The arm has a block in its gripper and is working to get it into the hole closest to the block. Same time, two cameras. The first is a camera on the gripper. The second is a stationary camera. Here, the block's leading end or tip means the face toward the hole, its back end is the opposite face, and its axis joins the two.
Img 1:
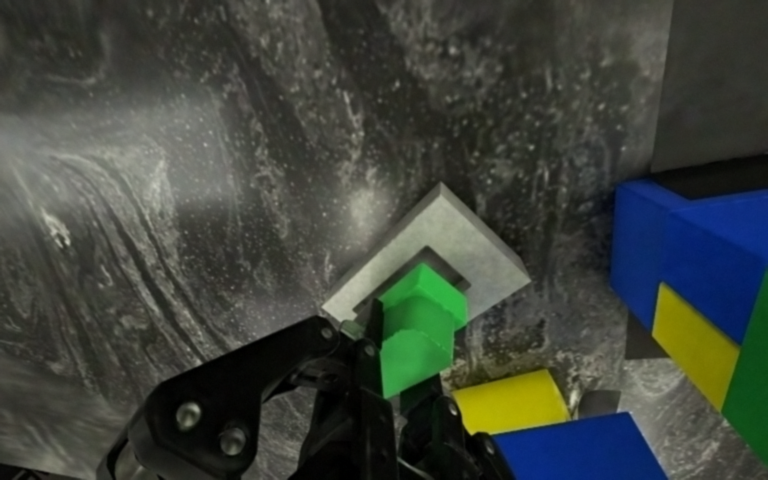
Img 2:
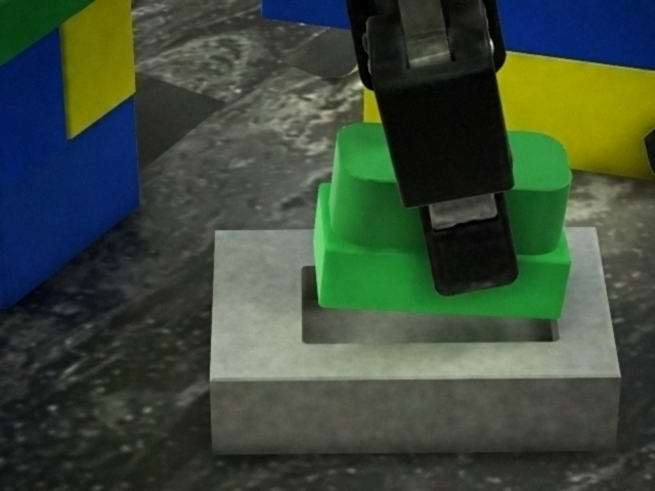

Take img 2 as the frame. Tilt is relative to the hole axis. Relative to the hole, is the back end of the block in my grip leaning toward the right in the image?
Yes

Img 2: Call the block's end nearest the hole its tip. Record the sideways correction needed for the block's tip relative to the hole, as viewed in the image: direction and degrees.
Right, 6°

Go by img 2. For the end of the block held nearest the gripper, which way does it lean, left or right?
right

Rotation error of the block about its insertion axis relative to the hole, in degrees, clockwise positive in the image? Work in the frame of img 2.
-2

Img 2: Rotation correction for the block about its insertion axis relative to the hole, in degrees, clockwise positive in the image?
+2

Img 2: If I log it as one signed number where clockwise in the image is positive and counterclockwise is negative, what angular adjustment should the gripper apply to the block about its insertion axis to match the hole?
2°

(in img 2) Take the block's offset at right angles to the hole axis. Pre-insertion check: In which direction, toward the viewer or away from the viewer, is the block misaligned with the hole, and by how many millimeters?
Away from the viewer, 1.4 mm

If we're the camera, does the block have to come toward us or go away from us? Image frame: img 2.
toward us

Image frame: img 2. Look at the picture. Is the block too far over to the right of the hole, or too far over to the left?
right

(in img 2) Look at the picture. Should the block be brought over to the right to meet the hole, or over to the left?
left
